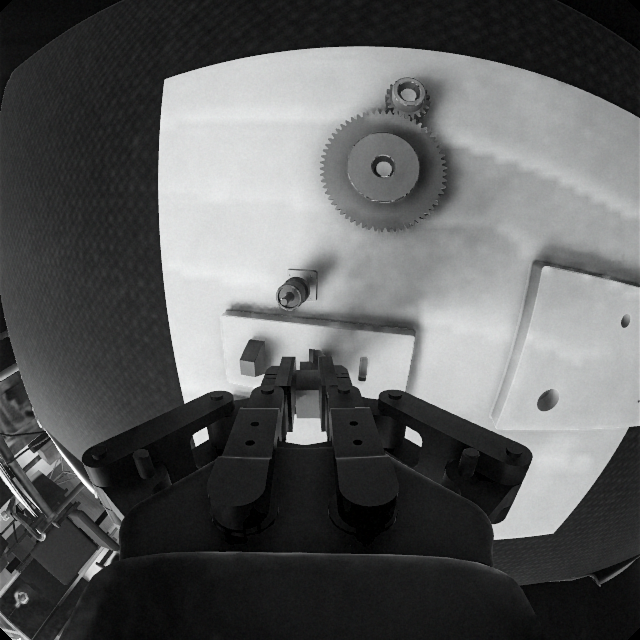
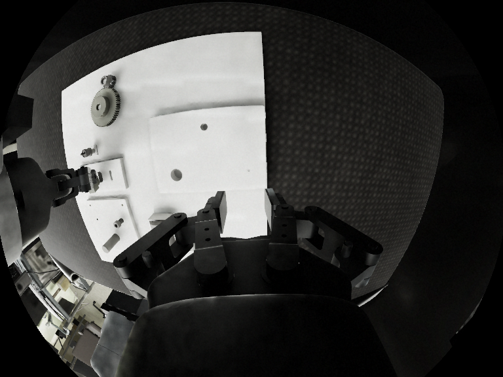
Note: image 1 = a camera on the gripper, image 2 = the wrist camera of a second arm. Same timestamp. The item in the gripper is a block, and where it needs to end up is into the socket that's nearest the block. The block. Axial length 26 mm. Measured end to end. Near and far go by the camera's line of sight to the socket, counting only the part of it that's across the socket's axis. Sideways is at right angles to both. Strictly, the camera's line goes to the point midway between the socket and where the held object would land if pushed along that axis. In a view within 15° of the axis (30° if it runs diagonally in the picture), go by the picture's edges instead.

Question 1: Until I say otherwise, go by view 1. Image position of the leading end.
(307, 372)
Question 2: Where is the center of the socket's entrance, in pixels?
(317, 364)
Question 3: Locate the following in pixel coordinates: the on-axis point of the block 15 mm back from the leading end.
(307, 390)
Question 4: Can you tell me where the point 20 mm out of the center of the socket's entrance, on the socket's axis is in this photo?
(309, 381)
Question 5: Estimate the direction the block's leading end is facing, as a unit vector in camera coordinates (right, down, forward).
[-0.03, -0.50, 0.86]
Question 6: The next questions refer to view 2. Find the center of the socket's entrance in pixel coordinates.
(100, 177)
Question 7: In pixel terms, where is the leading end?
(97, 180)
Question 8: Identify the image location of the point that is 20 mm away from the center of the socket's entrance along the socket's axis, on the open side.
(92, 180)
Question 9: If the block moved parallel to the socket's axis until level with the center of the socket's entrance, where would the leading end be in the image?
(99, 178)
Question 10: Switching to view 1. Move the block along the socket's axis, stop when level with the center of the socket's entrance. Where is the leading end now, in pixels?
(310, 367)
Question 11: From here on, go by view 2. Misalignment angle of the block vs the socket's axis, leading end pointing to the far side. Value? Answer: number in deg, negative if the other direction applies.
12
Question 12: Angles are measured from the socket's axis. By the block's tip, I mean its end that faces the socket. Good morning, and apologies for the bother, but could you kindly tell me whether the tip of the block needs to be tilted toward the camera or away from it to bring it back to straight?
Toward
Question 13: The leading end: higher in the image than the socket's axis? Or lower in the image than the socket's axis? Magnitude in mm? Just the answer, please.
Lower, 2 mm
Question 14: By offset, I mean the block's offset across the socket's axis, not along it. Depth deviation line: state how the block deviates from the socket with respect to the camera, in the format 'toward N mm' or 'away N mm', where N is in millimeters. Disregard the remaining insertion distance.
away 5 mm
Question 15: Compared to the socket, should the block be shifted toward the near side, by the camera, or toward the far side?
Toward the near side, 5 mm.
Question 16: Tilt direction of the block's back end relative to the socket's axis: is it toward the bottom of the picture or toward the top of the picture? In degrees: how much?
Down, 12°
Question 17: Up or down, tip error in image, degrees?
Up 12°
